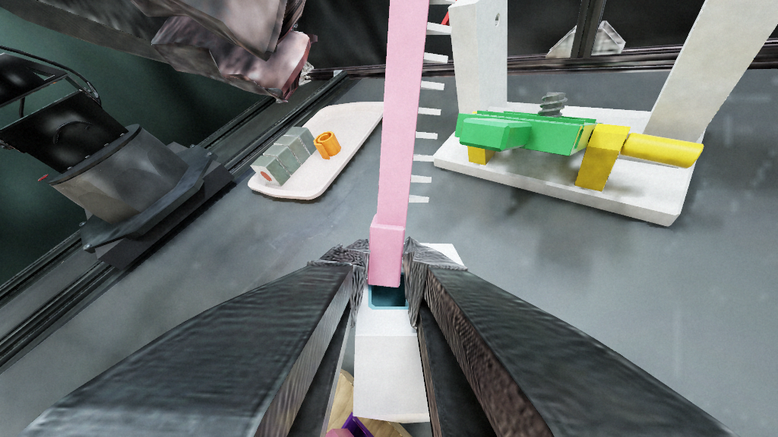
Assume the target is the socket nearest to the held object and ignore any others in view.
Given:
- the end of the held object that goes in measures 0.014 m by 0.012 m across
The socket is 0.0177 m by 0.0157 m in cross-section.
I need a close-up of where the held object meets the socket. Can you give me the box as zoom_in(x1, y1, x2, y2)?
zoom_in(250, 160, 490, 400)
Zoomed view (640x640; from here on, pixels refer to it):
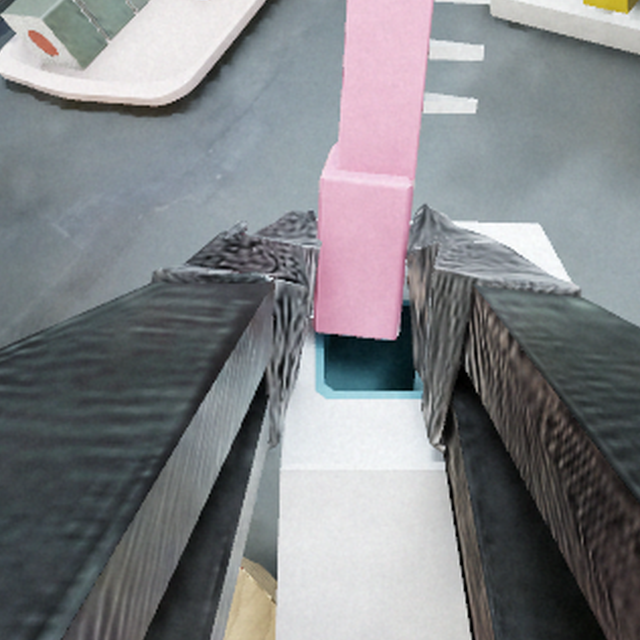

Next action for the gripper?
Tilt the held object's back end 5° toward the camera, pivoting on its leading end. Turn it 9° counterclockwise, as seen from its back end. Move the held object 3.3 mm right and 3.1 mm toward the camera. Then guide it straight in.

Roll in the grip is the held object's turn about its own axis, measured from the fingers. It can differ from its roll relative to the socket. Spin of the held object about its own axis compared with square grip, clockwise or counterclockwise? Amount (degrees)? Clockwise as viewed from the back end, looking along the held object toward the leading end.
Clockwise, 5°

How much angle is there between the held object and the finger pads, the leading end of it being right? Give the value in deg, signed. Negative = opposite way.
0
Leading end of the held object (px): [358, 311]
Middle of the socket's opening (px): [378, 344]
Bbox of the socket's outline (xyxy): [323, 304, 442, 391]
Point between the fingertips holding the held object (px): [362, 230]
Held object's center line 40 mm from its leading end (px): [380, 40]
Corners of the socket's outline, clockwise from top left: [323, 304], [423, 306], [442, 391], [324, 391]
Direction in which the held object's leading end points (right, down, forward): [-0.07, 0.93, 0.35]
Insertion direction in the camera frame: [-0.08, 0.89, 0.44]
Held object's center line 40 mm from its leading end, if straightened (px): [382, 48]
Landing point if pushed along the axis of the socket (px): [357, 328]
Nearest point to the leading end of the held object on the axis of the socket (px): [380, 328]
